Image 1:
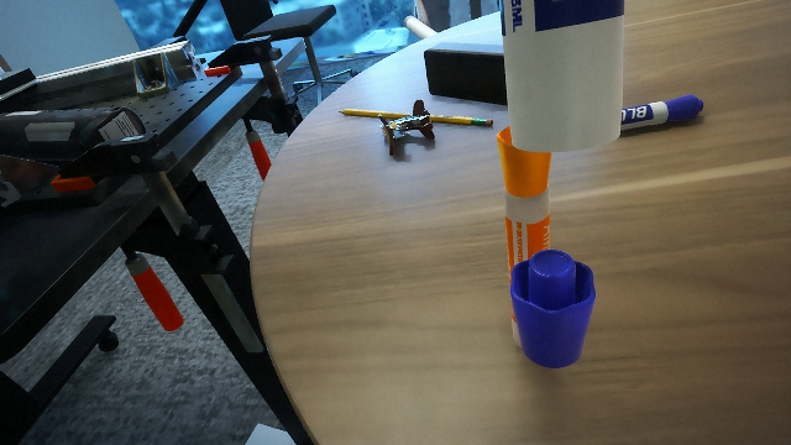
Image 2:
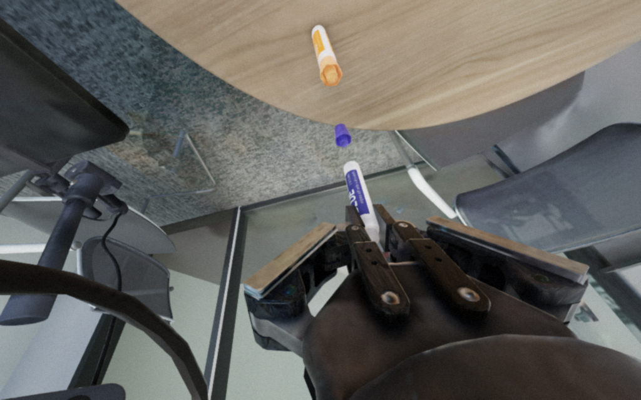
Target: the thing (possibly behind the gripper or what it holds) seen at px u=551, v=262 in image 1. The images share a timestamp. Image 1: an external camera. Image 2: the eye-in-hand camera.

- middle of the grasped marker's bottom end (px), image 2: [351, 167]
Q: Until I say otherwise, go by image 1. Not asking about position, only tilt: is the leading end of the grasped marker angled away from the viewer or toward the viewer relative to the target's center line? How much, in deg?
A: 13.8° toward
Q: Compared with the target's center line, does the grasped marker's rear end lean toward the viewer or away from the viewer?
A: away
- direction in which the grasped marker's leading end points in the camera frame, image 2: [-0.03, -0.65, 0.76]
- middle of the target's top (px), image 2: [344, 143]
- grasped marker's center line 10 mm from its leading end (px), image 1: [561, 76]
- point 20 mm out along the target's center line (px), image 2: [347, 155]
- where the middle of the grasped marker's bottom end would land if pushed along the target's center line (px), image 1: [559, 281]
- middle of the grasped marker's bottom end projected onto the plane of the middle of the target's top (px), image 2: [345, 147]
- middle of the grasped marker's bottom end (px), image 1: [563, 138]
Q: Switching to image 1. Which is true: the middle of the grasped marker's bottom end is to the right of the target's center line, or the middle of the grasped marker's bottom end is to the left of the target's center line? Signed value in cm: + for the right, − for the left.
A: +0.18
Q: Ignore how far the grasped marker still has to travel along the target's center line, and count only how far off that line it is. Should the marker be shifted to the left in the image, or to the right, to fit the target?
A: It should be shifted to the left.
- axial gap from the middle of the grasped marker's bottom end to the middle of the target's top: 3.39 cm
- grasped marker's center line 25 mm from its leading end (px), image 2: [354, 181]
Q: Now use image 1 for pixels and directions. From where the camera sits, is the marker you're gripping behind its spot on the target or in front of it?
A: In front
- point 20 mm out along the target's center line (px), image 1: [552, 188]
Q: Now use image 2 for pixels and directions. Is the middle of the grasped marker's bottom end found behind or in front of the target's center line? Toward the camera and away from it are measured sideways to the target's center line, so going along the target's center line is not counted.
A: behind
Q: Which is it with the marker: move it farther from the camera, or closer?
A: Move it closer to the camera, 6.0 mm.
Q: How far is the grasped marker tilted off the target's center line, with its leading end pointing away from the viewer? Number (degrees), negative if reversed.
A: +14.1
